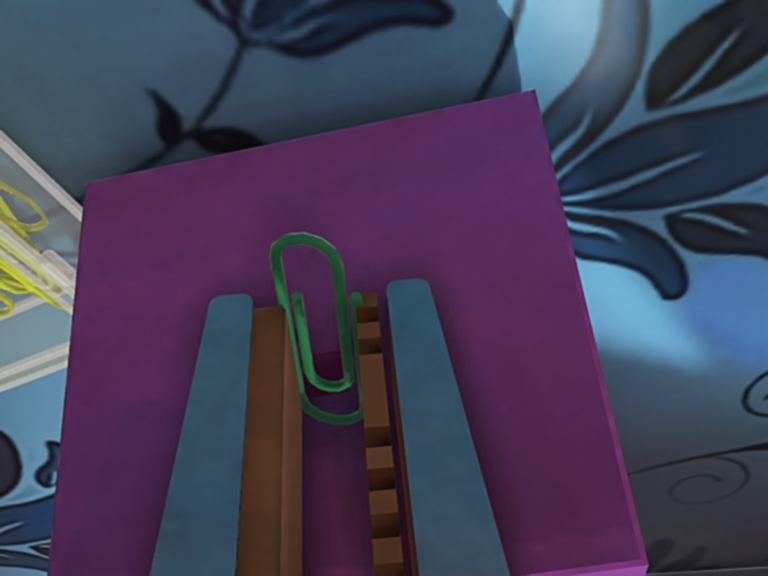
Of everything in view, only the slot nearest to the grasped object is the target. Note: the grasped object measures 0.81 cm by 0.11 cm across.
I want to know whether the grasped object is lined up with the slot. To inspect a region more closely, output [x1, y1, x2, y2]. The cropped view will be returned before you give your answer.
[190, 236, 530, 576]
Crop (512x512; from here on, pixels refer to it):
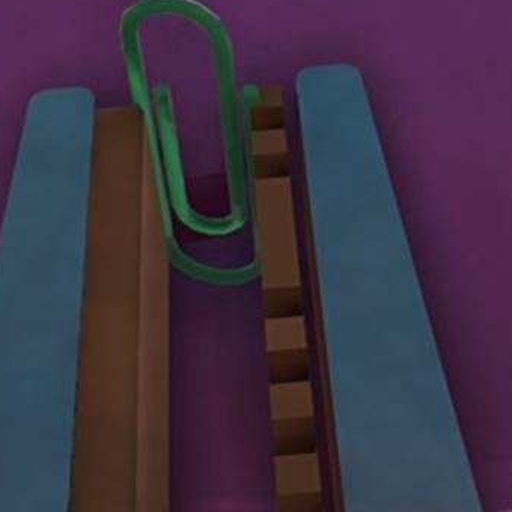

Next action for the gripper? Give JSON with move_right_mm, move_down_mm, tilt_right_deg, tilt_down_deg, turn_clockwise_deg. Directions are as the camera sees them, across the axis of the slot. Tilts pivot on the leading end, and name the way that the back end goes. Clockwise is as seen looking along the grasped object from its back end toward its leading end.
{"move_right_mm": -4.8, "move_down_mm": -6.1, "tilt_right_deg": -9, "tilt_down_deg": 13, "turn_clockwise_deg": -14}

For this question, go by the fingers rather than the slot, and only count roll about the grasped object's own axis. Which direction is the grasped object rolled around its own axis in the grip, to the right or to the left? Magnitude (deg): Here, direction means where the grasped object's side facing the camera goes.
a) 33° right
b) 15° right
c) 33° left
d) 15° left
d
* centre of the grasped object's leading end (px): [218, 280]
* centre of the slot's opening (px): [164, 213]
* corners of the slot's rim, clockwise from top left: [87, 195], [240, 169], [245, 233], [88, 259]
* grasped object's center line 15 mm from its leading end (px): [202, 155]
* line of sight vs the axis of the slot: 28°
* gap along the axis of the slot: 1.1 mm
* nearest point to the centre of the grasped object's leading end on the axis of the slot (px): [160, 208]
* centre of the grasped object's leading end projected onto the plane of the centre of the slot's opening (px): [222, 286]
